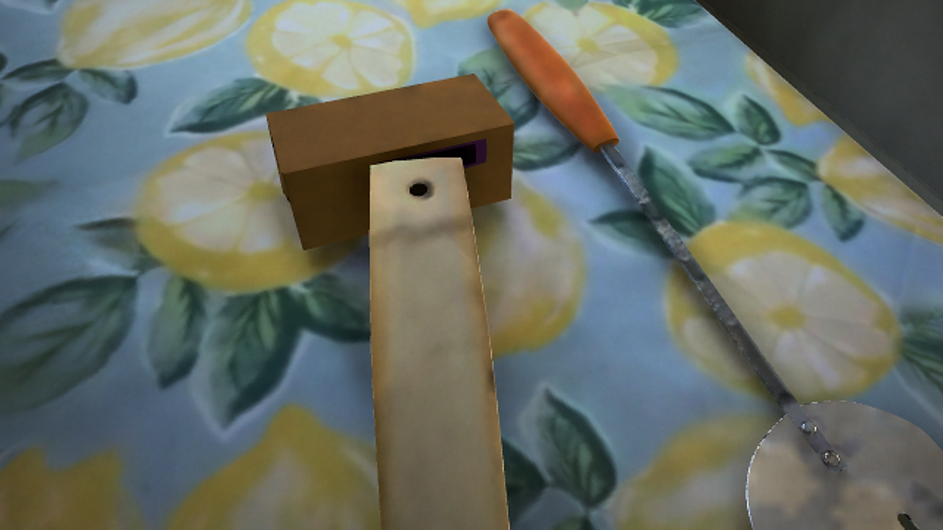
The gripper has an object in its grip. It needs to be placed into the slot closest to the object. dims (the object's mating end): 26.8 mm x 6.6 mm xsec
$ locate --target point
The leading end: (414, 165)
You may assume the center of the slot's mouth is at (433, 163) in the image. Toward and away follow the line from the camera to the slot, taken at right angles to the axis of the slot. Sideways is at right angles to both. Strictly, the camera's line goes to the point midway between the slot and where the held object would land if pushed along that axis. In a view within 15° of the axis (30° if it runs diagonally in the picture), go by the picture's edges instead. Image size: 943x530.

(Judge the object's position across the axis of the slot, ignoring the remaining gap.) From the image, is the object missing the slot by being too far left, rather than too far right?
Yes
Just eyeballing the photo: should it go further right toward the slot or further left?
It should go further right.
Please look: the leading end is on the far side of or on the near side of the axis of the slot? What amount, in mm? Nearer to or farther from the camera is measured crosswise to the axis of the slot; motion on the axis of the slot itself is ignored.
6 mm to the near side
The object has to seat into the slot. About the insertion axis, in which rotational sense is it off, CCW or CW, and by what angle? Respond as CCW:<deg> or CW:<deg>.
CCW:2
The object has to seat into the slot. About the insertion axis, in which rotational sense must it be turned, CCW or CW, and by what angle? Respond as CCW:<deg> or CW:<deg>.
CW:2
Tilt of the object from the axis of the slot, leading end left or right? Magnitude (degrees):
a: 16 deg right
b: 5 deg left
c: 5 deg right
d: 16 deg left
a
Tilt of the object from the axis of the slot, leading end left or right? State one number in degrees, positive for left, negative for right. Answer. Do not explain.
-16
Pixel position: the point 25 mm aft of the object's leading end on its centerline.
(420, 230)
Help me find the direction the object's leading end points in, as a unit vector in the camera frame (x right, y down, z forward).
[-0.12, -0.78, 0.62]
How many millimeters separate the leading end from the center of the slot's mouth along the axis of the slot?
4 mm
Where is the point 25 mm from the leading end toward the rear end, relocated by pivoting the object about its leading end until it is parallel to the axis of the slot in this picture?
(443, 217)
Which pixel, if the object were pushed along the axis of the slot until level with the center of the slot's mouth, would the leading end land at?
(410, 158)
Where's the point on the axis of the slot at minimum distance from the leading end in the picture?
(437, 171)
